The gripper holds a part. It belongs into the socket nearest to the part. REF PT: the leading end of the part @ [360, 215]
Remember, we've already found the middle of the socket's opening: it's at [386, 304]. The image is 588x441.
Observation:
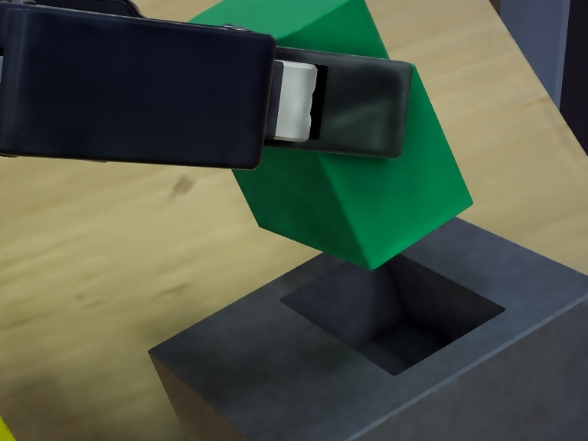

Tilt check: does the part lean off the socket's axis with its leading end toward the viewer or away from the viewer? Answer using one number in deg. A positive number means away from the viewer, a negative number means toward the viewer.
-2

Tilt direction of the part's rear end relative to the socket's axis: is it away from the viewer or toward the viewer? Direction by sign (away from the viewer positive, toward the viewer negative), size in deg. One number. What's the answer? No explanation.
2

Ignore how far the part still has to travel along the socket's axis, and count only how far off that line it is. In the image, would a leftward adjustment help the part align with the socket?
Yes

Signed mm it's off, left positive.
-1.7 mm

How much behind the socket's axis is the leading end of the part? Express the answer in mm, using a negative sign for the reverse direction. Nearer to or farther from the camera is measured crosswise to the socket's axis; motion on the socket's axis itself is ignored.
3.3

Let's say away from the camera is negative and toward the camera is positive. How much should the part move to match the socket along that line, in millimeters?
+3.3 mm

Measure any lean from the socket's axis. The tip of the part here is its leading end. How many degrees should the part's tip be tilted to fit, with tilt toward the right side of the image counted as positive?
-4°

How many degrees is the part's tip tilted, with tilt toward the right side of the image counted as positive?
4°

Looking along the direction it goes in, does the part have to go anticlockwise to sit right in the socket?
No

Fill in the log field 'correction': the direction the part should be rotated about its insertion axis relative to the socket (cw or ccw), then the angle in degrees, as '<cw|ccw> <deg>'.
cw 2

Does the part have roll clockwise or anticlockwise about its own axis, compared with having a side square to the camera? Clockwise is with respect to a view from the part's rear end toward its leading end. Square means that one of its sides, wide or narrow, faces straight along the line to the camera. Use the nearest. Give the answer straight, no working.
Anticlockwise

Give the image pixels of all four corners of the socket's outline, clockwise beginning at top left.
[278, 299], [379, 242], [507, 309], [394, 376]

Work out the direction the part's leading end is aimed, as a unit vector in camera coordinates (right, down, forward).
[0.40, 0.85, 0.35]

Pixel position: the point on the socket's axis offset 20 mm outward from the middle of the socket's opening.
[361, 237]

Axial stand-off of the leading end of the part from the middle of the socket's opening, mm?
24.2 mm

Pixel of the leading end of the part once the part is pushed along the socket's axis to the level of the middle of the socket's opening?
[390, 296]
